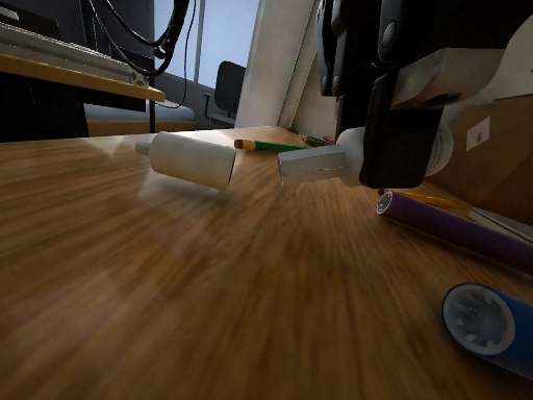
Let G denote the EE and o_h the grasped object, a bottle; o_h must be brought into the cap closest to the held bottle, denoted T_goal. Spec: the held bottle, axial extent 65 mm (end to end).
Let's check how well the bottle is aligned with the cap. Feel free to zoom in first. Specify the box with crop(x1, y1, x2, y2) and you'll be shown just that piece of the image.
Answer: crop(180, 40, 400, 260)
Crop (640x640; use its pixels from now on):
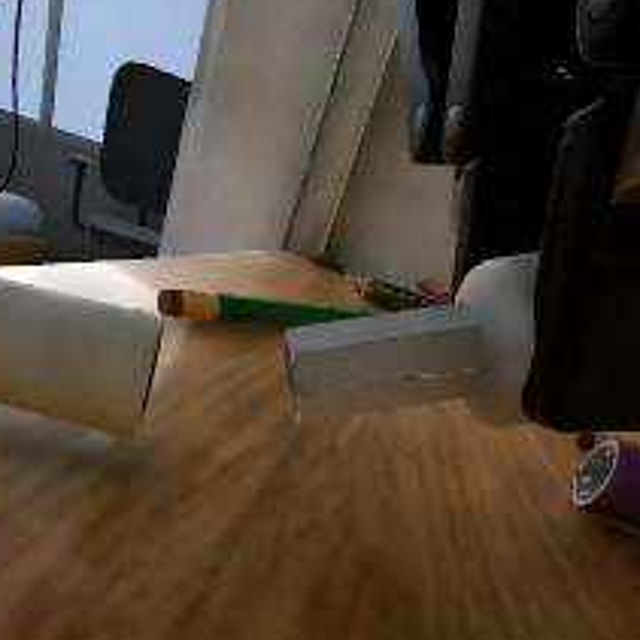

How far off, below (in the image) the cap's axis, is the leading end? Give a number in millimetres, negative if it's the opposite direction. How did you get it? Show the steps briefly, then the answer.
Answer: Leading end at [291, 377], cap at [150, 379]
Gap along the axis ≈ 20.5 mm
Pushed straight in, it lands at [158, 341]
Its miss has a component of 38.9 px up in the image
Scale that way ≈ 6.79 px/mm
Offset = 38.9 / 6.79 = 5.7 mm
Answer: -5.7

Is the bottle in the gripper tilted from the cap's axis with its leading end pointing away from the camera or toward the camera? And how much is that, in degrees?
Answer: Away, 7°

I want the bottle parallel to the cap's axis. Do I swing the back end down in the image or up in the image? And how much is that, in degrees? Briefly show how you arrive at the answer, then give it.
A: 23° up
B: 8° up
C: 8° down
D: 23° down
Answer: Leading end at [291, 377]
30 mm back along its center line: [485, 348]
If it were straight, that would be at [463, 423]
The difference has a component of 76.1 px up in the image
At about 6.47 px/mm, that's 76.1 / 6.47 = 11.8 mm
Its back end leans asin(11.8 / 30) = 23° that way, so its leading end points down in the image
Answer: D

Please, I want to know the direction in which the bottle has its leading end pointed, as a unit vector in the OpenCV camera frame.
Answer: [-0.99, 0.15, 0.01]

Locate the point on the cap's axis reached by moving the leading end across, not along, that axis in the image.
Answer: [279, 412]
